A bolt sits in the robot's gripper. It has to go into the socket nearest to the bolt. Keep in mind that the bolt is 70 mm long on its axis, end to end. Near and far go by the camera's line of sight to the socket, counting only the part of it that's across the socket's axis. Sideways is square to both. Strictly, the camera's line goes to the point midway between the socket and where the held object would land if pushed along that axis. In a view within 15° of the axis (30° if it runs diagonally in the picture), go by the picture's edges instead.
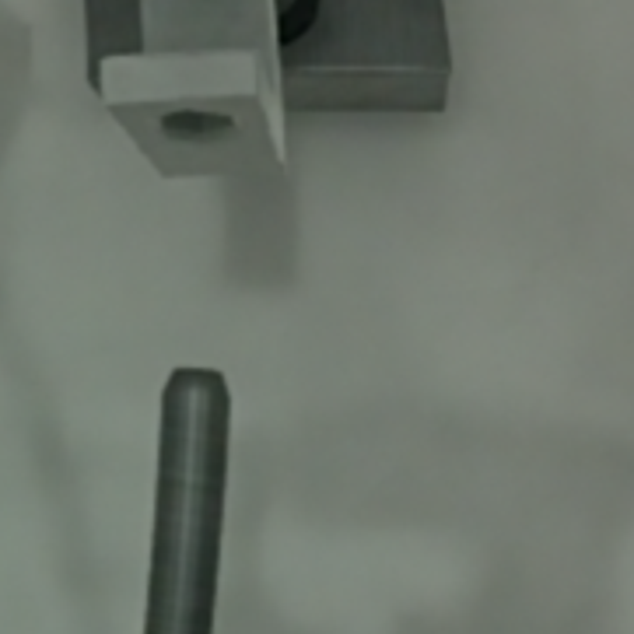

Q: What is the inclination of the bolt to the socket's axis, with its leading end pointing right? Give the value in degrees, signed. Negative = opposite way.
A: 1
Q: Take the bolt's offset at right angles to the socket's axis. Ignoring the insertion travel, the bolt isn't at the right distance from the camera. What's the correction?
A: Move it farther from the camera.
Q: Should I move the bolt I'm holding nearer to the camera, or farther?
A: I should move it farther.
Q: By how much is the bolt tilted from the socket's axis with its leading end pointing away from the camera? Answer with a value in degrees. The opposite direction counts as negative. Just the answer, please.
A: -1
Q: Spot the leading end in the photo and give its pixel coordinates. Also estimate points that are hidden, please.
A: (197, 369)
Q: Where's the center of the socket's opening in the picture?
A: (194, 127)
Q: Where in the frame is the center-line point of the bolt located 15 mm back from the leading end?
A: (189, 504)
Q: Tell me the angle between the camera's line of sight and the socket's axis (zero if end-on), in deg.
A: 71
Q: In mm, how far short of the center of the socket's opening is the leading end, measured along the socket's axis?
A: 30 mm
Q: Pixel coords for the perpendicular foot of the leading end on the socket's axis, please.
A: (197, 373)
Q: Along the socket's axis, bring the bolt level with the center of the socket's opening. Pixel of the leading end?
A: (194, 111)
